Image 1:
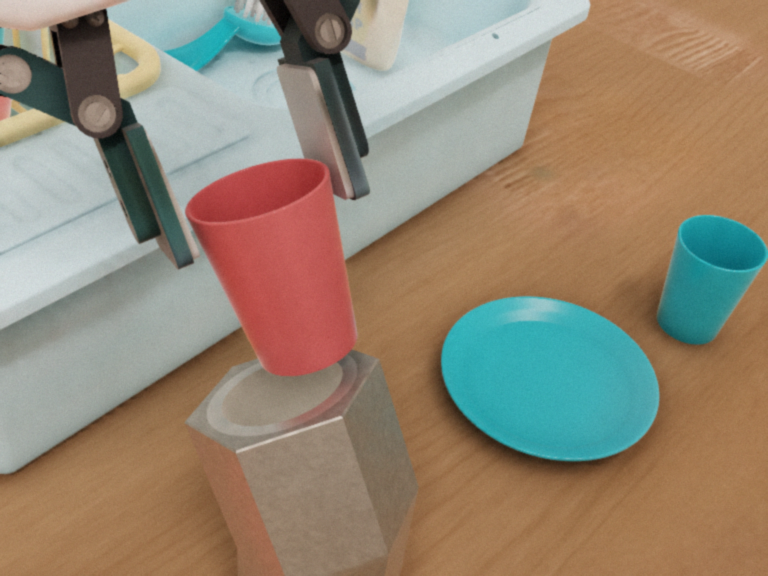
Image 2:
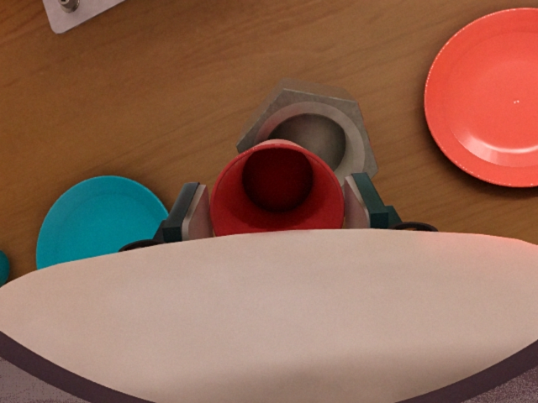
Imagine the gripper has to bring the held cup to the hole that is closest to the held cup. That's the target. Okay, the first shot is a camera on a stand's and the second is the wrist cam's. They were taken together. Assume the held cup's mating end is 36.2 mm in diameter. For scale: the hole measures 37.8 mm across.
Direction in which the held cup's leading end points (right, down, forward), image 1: [0.23, 0.85, 0.47]

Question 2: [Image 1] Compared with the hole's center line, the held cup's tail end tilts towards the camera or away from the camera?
Towards

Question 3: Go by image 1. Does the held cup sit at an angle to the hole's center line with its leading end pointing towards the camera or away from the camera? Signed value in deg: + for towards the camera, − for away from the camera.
-5
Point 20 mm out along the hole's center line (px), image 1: (261, 331)
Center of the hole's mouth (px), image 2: (307, 158)
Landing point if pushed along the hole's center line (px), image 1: (315, 365)
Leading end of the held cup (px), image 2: (277, 176)
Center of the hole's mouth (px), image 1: (282, 389)
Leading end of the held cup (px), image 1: (308, 346)
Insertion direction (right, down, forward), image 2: [0.02, -0.32, 0.95]

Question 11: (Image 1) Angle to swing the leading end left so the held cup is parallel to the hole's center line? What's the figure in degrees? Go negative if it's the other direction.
0

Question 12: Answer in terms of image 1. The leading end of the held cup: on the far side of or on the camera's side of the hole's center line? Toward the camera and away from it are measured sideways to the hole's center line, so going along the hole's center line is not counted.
Far side

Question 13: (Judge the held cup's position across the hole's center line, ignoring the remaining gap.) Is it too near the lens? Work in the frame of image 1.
No
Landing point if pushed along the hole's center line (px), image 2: (277, 172)
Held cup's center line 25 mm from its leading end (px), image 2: (277, 190)
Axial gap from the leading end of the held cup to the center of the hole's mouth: 6.8 mm
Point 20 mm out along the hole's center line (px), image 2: (310, 171)

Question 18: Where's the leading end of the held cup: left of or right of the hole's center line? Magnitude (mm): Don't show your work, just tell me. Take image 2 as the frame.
12.6 mm left

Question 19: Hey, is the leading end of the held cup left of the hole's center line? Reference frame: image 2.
Yes
